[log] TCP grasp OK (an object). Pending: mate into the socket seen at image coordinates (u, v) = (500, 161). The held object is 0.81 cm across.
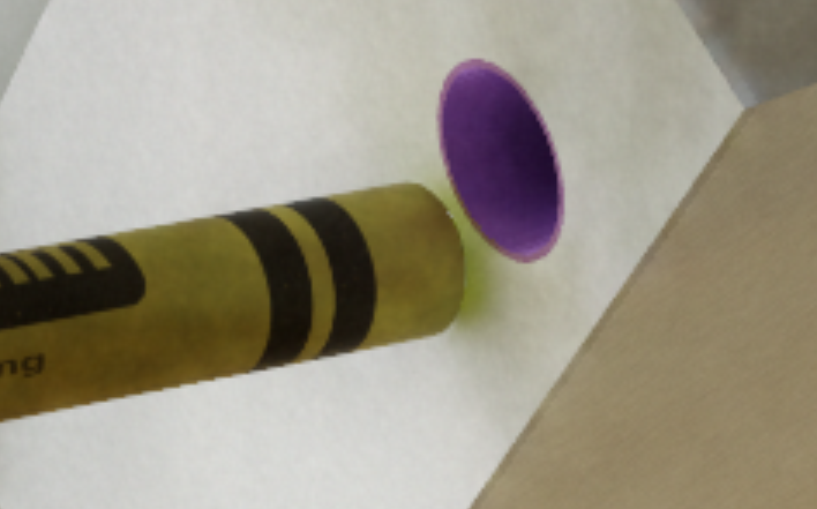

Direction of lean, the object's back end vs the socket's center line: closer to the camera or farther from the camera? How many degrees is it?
Closer, 6 degrees
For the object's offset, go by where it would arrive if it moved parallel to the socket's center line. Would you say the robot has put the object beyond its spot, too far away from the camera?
Yes
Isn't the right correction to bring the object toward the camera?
Yes
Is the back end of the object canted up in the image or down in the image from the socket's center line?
Up
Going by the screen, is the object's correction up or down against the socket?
The correction is up on the screen.
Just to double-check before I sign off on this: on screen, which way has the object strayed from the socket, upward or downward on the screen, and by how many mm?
Downward, 3.3 mm
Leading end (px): [422, 258]
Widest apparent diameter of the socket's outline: 195 px
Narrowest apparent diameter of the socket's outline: 102 px
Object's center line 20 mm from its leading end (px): [105, 318]
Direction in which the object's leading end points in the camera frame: [0.75, -0.23, 0.61]
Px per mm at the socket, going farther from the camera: 10.5
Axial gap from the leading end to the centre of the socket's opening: 0.9 mm
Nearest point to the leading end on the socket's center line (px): [486, 166]
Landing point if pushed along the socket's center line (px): [435, 253]
